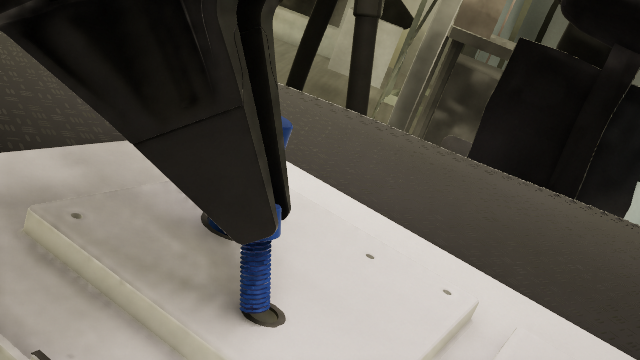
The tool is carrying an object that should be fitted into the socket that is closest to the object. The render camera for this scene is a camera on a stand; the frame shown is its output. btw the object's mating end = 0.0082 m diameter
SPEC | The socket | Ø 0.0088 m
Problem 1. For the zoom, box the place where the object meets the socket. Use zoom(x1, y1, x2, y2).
zoom(200, 190, 350, 340)
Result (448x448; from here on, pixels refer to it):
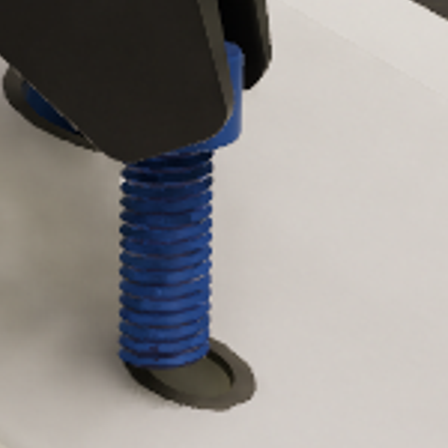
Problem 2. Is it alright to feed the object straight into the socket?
Not yet. Tilt the object's back end 19 degrees right and 9 degrees toward the camera, pivoting on its lower end. Shift the object 3 mm right and 4 mm away from the camera. Then slide it straight in.
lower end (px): (164, 353)
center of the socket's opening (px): (189, 366)
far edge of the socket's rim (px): (197, 343)
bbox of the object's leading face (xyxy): [117, 337, 210, 370]
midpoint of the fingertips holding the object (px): (191, 119)
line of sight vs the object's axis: 69 degrees
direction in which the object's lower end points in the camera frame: [-0.03, 0.99, 0.16]
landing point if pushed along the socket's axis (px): (155, 377)
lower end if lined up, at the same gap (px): (198, 343)
